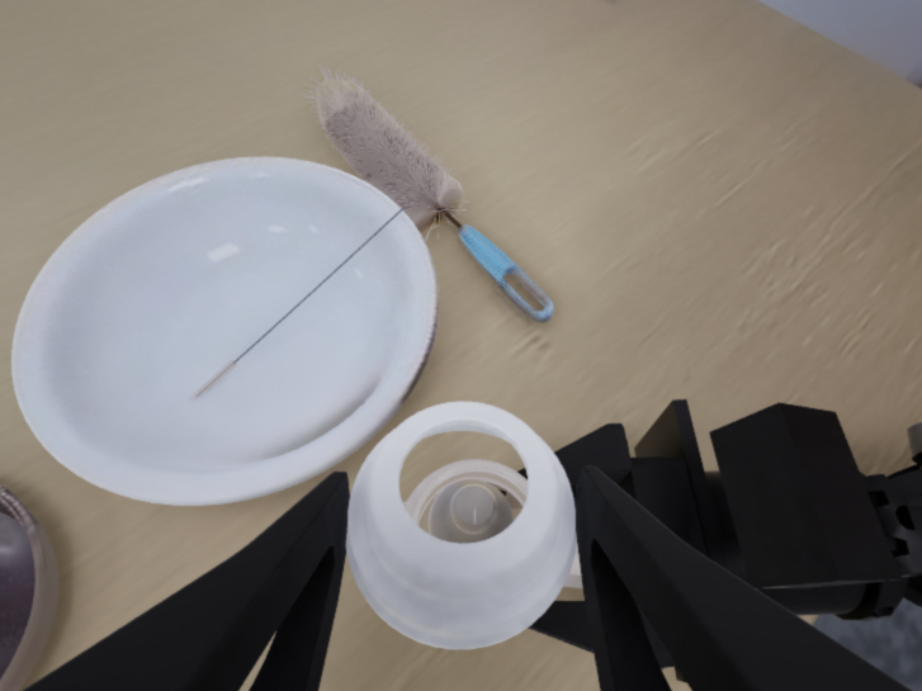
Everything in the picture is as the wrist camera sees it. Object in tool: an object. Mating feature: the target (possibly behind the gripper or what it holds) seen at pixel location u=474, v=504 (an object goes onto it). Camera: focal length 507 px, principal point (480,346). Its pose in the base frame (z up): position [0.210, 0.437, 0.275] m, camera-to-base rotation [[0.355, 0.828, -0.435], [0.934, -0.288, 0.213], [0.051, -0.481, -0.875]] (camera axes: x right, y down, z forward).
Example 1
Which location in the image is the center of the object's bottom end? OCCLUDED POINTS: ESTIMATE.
(462,520)
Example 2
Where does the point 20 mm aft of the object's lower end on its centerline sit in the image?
(464,484)
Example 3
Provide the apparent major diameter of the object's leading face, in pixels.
229 px
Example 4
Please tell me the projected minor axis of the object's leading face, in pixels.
226 px
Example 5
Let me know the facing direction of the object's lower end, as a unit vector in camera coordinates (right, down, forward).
[-0.05, 0.62, 0.78]
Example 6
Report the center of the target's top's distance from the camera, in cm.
13.4 cm
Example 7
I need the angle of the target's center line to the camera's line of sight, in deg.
12°
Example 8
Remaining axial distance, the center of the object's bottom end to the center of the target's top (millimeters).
Hard to tell when looking along the axis: probably 6 to 21 mm. A side view would help.
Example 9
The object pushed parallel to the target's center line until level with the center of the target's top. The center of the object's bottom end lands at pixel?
(461,527)
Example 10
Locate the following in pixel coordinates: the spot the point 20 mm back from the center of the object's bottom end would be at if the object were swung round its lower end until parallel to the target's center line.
(464,501)
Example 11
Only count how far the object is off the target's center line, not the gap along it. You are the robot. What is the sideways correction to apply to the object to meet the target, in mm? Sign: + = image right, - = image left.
+3 mm
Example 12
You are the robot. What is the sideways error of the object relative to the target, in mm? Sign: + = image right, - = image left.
-3 mm
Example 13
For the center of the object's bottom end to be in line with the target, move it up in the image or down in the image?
Up
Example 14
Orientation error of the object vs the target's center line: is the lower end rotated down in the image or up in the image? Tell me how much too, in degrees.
Down, 10°
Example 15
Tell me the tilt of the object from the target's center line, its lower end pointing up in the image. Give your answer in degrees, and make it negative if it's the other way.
-10
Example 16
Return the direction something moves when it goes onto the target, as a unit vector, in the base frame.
[0.00, 0.00, -1.00]
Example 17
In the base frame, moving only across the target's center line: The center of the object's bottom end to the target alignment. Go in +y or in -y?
+y
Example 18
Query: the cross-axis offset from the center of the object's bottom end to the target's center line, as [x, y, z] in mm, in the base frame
[-4.1, 5.1, 0.0]
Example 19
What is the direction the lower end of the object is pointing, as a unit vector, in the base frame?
[0.16, -0.06, -0.99]
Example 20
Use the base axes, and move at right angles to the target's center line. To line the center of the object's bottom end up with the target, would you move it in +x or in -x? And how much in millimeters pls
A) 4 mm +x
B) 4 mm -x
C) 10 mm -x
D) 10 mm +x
B
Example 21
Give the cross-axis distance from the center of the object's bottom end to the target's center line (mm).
7 mm
